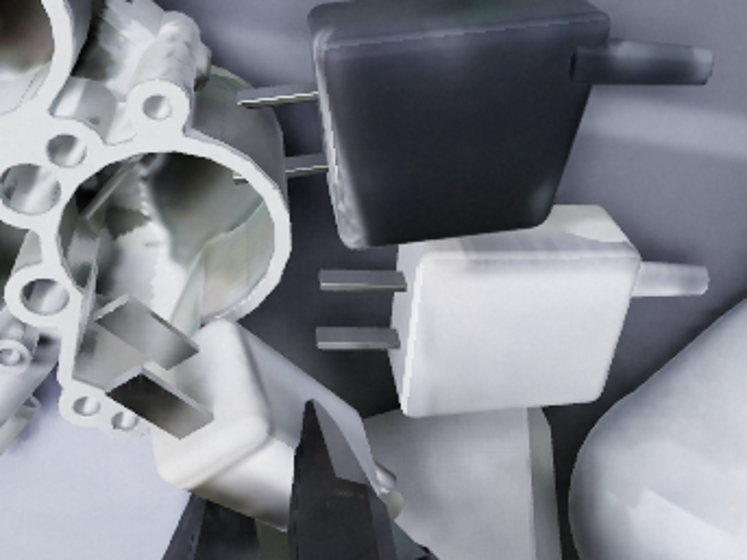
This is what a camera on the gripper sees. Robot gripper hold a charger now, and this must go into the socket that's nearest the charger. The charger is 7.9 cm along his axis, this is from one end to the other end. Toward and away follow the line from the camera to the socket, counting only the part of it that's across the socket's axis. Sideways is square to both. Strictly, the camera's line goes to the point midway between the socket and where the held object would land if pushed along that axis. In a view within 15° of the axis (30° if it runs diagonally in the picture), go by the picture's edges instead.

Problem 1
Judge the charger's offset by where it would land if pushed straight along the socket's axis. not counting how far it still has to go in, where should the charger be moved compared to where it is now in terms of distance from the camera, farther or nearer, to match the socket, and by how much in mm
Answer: nearer, 2.7 mm
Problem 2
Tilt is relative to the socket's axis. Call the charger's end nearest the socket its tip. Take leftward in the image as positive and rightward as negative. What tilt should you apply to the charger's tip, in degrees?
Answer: 13°
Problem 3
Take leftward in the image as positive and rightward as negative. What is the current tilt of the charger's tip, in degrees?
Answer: -13°
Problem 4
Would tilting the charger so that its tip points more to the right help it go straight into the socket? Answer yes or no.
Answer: no
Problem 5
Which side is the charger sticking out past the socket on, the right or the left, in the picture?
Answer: right
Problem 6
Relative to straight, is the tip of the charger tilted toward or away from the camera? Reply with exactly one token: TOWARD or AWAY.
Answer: AWAY
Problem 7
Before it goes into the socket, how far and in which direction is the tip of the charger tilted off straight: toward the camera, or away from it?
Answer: 21° away from the camera
